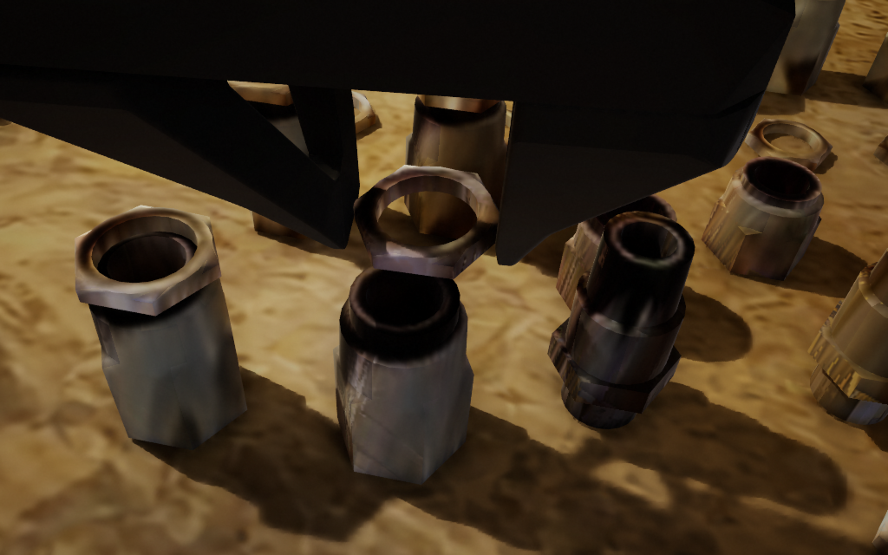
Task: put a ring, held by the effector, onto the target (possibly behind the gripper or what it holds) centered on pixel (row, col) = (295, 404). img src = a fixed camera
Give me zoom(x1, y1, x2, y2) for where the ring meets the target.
zoom(310, 150, 590, 430)
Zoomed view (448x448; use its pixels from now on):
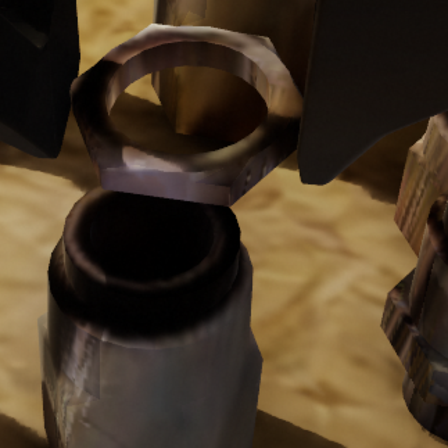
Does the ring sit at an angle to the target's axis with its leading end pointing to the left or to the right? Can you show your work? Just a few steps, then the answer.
Leading end at (189, 119)
10 mm back along its center line: (186, 55)
If it were straight, that would be at (193, 51)
The difference has a component of 5.9 px to the left
At about 8.92 px/mm, that's 5.9 / 8.92 = 0.7 mm
Its rear end leans asin(0.7 / 10) = 4° that way, so its leading end points to the right
So: Right
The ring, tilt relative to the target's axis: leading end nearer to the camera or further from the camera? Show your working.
If it were straight, the ring would be seen about 51° from end-on
It's seen about 46° from end-on
Its rear end leans 51 - 46 = 5° nearer to the camera, so its leading end points further from the camera
So: Further
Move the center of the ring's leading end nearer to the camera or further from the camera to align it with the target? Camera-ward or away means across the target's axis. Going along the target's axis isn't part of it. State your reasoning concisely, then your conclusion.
Leading end at (189, 119), target at (152, 233)
Gap along the axis ≈ 10.8 mm
Pushed straight on, it lands at (185, 187)
Its miss has a component of 47.1 px further from the camera
Scale that way ≈ 5.69 px/mm
Offset = 47.1 / 5.69 = 8.3 mm
So: Nearer
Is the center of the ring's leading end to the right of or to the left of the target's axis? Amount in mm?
3.8 mm right
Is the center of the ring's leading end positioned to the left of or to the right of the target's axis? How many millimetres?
3.8 mm right
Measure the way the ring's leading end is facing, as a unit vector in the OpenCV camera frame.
[0.01, 0.67, 0.74]
